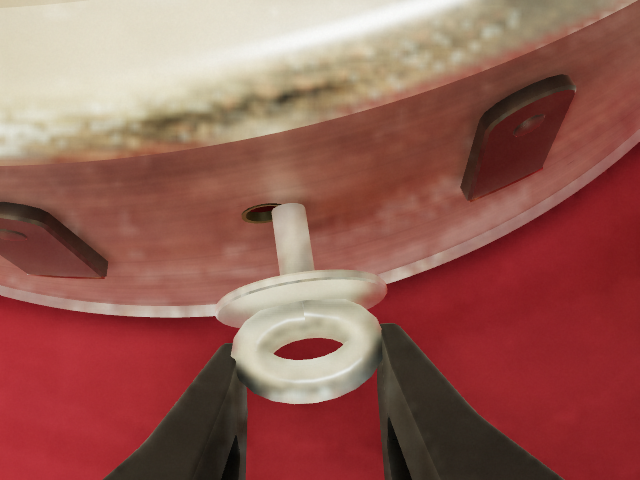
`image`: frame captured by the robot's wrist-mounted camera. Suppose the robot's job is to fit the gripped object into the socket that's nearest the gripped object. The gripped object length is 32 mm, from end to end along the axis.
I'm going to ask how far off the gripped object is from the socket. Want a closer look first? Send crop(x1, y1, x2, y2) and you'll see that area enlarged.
crop(160, 140, 410, 390)
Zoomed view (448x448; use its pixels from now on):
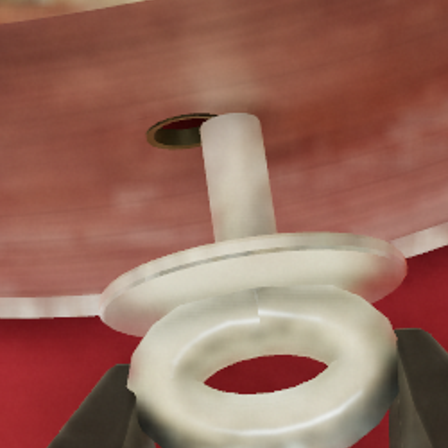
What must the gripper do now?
Shift the gripped object 4.0 mm to the left and 3.8 mm away from the viewer. Then slide it straight in.
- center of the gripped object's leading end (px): [230, 125]
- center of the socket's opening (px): [187, 134]
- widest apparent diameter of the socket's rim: 65 px
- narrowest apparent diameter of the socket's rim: 24 px
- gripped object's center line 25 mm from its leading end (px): [268, 392]
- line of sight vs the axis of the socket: 68°
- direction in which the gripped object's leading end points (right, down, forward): [-0.15, -0.93, 0.34]
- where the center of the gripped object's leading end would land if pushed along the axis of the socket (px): [227, 112]
